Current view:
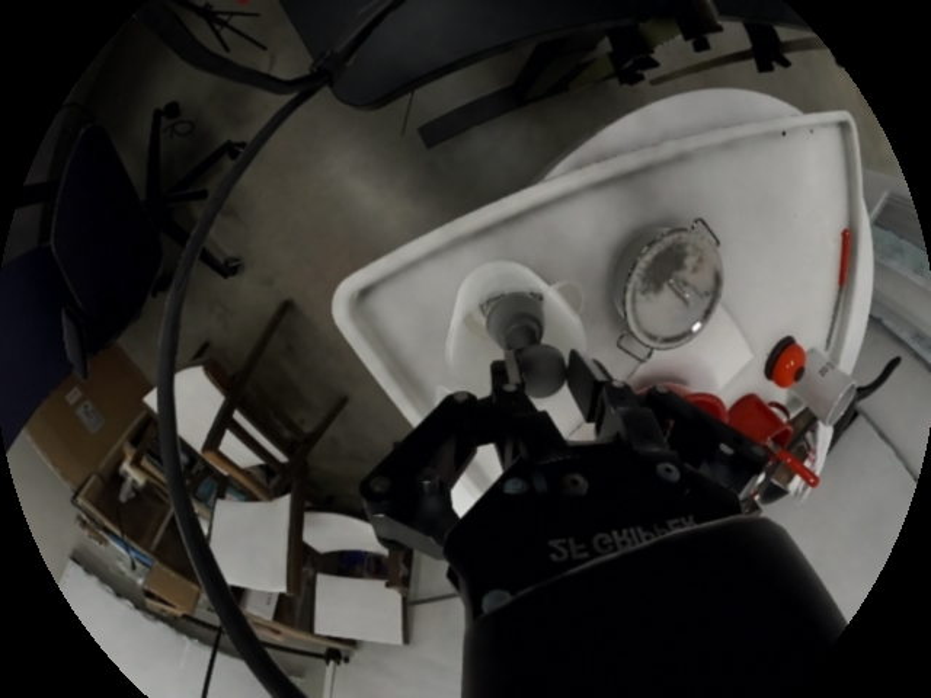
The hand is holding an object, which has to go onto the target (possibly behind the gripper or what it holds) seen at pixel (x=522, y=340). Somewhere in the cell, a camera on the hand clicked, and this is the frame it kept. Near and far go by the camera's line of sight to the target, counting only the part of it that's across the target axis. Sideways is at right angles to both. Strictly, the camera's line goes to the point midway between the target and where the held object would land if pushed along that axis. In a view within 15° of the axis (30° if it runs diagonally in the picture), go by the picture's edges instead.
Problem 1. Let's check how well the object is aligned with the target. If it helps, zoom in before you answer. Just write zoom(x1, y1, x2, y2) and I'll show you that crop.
zoom(450, 270, 600, 420)
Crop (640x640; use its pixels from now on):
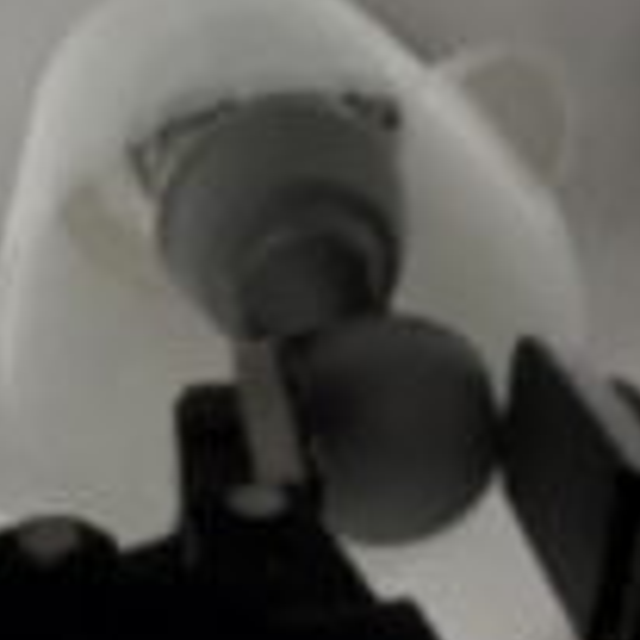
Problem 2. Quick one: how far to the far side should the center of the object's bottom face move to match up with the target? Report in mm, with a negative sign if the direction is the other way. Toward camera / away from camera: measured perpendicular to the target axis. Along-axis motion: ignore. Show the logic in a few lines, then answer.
Leading end at (383, 422), target at (311, 299)
Gap along the axis ≈ 25.2 mm
Pushed straight on, it lands at (345, 325)
Its miss has a component of 36.6 px to the far side
Scale that way ≈ 6.04 px/mm
Offset = 36.6 / 6.04 = 6.1 mm
Answer: -6.1
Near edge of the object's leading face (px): (346, 323)
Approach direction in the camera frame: [-0.03, -0.50, 0.87]
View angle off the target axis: 31°
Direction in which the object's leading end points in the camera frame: [0.02, -0.39, 0.92]
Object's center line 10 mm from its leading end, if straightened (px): (401, 468)
